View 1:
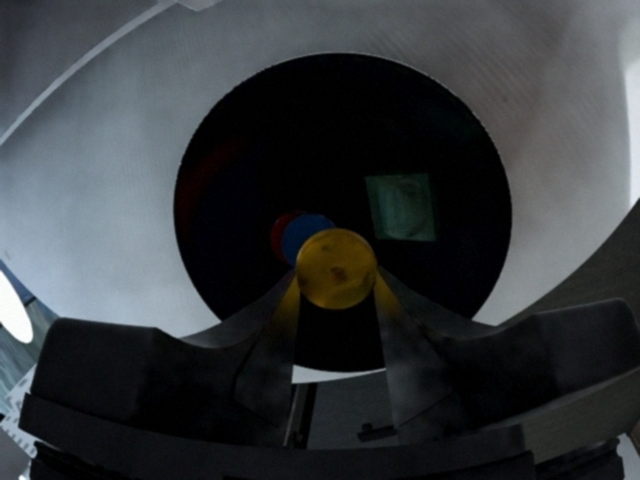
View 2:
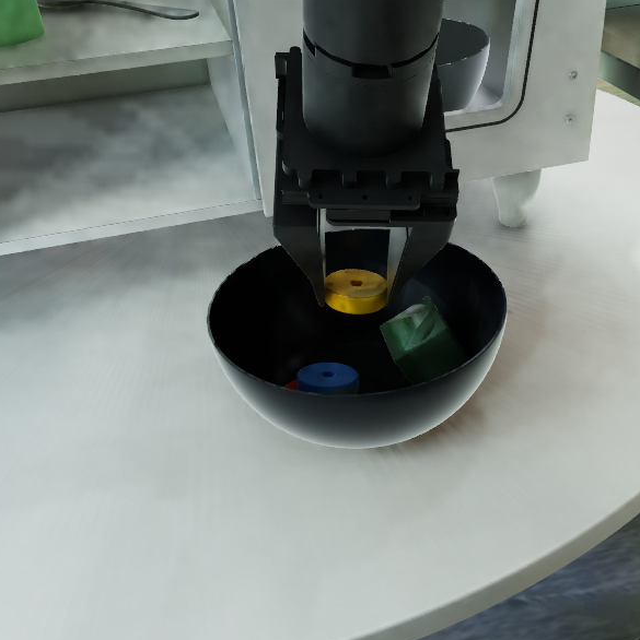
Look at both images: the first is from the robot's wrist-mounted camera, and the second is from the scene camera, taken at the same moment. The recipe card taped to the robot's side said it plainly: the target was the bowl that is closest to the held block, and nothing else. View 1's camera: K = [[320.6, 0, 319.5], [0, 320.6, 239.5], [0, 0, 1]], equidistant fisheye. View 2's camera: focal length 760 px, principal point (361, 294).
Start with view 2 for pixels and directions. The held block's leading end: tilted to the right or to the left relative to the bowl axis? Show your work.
Leading end at (355, 299)
10 mm back along its center line: (356, 283)
If it were straight, that would be at (354, 284)
The difference has a component of 2.2 px to the right
At about 1.79 px/mm, that's 2.2 / 1.79 = 1.2 mm
Its back end leans asin(1.2 / 10) = 7° that way, so its leading end points to the left
So: left

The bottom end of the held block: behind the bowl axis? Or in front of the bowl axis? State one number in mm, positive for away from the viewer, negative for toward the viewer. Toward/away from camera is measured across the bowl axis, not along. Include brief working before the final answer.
View 2: leading end at (355, 299), bowl at (356, 298)
View 1: leading end at (335, 265), bowl at (337, 244)
Let g be the gap along the axis, d the offset away from view 2's camera, and s the offset to the right in view 2
s ≈ -0.6 mm
In view 2 it looks -0.1 mm out along the axis: 0.84 g + 0.55 d = -0.1
In view 1 it looks 9.7 mm out along the axis: 0.41 g - 0.9 d - 0.16 s = 9.7
Solving: g = 5.3 mm, d = -8.3 mm
So: -8.3
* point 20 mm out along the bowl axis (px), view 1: (334, 264)
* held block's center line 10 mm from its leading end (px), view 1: (336, 274)
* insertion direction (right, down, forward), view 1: [0.12, -0.40, 0.91]
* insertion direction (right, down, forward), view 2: [0.05, 0.84, 0.55]
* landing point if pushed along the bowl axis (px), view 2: (355, 306)
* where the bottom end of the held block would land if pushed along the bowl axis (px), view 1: (336, 260)
